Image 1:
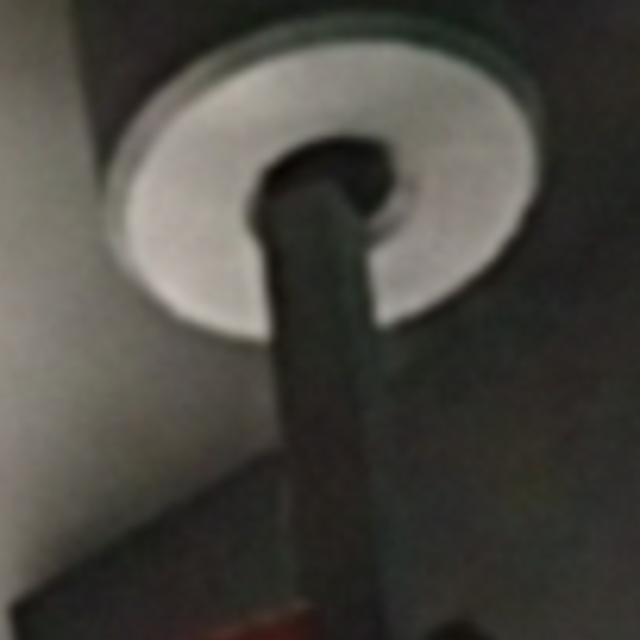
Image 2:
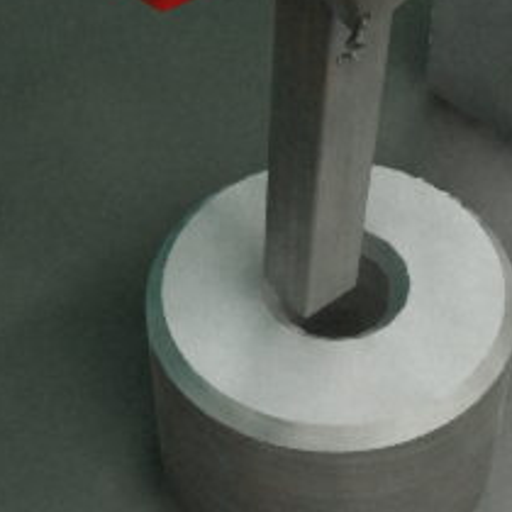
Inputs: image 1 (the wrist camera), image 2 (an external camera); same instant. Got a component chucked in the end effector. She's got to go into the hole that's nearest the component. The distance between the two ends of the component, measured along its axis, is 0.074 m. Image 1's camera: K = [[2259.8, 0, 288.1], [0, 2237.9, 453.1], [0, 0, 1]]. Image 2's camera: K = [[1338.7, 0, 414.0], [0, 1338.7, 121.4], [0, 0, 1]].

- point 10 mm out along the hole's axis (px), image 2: (337, 222)

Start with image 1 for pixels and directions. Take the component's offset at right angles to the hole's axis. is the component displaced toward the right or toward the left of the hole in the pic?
toward the left

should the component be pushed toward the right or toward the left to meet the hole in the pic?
toward the right
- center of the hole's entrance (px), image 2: (335, 281)
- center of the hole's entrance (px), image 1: (332, 201)
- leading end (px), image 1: (309, 211)
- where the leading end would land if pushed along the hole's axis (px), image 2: (309, 305)

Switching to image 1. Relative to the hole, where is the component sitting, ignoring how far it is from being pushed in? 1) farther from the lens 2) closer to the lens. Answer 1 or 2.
2

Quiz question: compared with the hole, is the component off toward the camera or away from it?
Toward it
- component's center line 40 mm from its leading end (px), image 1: (351, 556)
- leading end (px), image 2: (309, 280)

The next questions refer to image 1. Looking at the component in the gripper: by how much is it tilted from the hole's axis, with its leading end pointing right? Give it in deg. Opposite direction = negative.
6
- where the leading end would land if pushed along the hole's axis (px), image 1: (300, 178)
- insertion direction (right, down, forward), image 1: [-0.19, -0.77, 0.61]
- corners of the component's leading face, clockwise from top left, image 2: (259, 275), (314, 240), (359, 285), (304, 322)

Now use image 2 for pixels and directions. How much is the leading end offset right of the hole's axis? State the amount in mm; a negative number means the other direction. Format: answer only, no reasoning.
-3

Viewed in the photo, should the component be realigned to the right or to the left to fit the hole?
Right

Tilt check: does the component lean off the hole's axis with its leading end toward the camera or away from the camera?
away

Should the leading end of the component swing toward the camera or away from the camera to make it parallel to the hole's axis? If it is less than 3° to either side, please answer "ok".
toward

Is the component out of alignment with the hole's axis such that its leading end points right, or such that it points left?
left

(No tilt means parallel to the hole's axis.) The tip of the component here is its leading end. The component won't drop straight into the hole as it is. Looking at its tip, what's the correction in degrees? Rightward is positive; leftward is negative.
+2°
